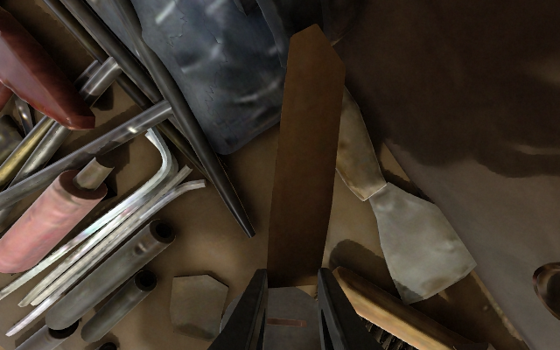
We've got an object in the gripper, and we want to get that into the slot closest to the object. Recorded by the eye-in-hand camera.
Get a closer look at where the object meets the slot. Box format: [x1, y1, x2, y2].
[130, 60, 420, 350]
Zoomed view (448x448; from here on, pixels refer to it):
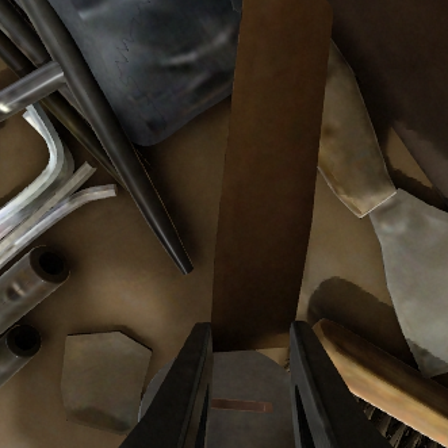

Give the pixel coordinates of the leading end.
(249, 349)

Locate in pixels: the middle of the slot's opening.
(225, 404)

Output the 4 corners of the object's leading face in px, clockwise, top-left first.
(209, 348), (288, 344), (290, 350), (209, 353)

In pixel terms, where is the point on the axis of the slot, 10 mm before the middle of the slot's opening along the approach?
(227, 379)

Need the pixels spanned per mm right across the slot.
3.0

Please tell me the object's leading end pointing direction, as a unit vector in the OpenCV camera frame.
[-0.04, 0.88, 0.47]

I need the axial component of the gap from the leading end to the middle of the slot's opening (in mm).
24.5 mm

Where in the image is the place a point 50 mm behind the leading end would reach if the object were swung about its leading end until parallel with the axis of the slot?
(263, 191)

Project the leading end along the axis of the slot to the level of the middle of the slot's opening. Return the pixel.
(244, 414)

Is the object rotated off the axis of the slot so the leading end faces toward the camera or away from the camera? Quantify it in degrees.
Away, 15°

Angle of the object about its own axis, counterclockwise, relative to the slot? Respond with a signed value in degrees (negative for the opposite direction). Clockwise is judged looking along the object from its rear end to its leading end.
6

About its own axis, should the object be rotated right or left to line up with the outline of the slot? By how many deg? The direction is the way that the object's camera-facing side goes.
Left, 6°

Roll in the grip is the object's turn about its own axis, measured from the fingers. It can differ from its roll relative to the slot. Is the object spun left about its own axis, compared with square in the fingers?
No

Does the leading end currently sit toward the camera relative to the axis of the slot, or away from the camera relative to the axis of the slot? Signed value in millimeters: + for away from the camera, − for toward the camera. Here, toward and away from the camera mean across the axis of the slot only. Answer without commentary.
-2.6

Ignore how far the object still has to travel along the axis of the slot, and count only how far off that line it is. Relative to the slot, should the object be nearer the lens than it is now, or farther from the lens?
Farther
